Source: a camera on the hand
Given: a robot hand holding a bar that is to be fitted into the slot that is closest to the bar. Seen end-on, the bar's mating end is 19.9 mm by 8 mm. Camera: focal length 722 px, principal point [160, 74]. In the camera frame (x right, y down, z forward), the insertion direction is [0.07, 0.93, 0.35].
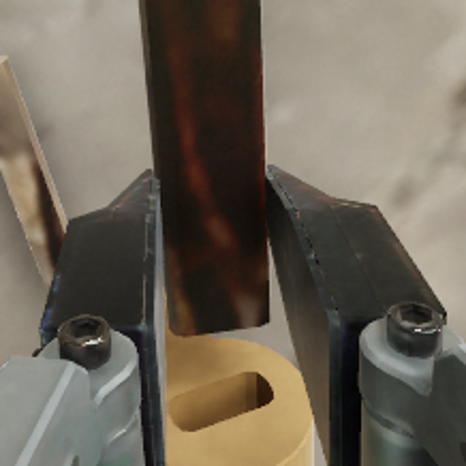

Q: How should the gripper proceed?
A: Turn the bar 13.3 deg anticlockwise, as seen from its rear end. Then slide it straight in.
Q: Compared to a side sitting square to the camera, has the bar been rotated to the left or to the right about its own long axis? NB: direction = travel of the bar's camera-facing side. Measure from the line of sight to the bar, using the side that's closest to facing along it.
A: right
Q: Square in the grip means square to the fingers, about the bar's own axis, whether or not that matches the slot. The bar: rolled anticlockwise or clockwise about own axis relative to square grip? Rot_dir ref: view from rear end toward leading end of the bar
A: anticlockwise
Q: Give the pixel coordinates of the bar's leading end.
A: [219, 318]
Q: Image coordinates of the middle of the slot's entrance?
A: [220, 400]
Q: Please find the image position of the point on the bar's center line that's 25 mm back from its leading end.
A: [212, 205]
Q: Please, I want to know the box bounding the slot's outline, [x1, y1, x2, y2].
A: [167, 371, 274, 431]
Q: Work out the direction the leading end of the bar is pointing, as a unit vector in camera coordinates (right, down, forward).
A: [0.08, 0.93, 0.35]
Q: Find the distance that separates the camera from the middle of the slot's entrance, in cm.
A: 16.1 cm
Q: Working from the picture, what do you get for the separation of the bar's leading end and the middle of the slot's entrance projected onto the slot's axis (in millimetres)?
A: 20.6
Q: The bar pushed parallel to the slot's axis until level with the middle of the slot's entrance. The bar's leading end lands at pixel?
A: [224, 401]
